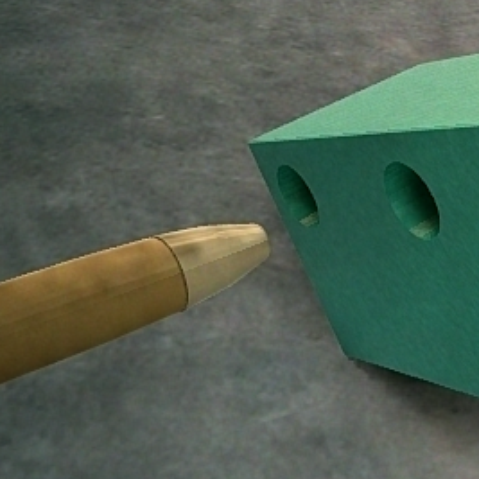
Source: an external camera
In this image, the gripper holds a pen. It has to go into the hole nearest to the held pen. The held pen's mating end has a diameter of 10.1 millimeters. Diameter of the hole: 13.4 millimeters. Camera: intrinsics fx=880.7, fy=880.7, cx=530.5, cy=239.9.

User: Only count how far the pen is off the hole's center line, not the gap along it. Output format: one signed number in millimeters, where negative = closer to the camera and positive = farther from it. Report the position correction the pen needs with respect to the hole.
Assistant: 7
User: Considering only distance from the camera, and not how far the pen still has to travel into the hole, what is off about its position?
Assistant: It is too close to the camera
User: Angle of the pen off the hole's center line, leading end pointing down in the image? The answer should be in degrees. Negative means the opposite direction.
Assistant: +7
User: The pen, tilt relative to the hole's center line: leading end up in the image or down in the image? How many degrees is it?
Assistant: 7 deg down
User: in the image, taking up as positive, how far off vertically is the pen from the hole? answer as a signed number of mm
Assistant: +5 mm
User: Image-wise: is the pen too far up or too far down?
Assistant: Too far up
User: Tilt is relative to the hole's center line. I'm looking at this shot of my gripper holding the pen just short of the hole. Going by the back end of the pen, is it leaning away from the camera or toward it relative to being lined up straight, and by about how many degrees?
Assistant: Toward the camera, 9°
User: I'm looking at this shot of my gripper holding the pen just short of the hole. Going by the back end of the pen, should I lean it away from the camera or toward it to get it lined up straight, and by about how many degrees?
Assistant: Away from the camera, 9°
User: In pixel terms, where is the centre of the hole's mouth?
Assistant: [411, 201]
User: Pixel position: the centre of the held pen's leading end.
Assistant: [262, 240]
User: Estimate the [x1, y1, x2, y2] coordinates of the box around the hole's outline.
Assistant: [383, 161, 439, 240]
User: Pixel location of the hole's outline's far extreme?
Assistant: [393, 210]
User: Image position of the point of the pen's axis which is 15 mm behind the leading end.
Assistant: [154, 278]
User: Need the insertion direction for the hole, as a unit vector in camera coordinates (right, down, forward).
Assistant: [0.70, -0.46, 0.55]
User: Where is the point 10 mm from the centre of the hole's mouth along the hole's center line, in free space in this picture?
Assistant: [359, 230]
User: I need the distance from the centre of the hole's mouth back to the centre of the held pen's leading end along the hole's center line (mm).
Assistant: 26
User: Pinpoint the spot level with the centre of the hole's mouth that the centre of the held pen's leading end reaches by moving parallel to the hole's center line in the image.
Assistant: [415, 159]
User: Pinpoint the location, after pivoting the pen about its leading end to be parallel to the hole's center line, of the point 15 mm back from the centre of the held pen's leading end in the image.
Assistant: [156, 296]
